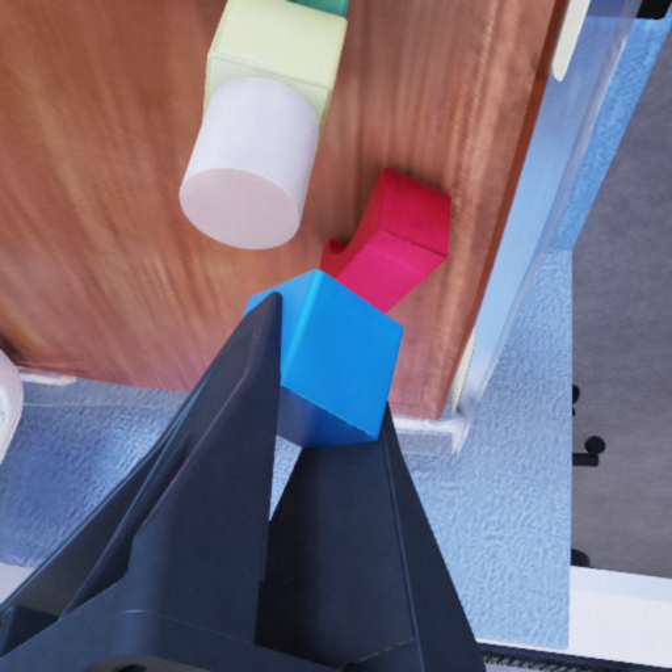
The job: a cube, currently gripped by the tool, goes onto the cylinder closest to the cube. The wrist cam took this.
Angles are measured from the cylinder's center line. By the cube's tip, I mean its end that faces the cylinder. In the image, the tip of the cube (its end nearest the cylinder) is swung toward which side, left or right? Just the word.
right

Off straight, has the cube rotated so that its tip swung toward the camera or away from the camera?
Toward the camera

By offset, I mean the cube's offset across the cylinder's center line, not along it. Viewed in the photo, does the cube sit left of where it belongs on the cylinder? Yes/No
No

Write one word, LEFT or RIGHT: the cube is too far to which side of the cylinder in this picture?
RIGHT

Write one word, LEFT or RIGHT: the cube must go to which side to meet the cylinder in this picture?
LEFT

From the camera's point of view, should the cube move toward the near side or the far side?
Toward the near side.

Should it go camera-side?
Yes.
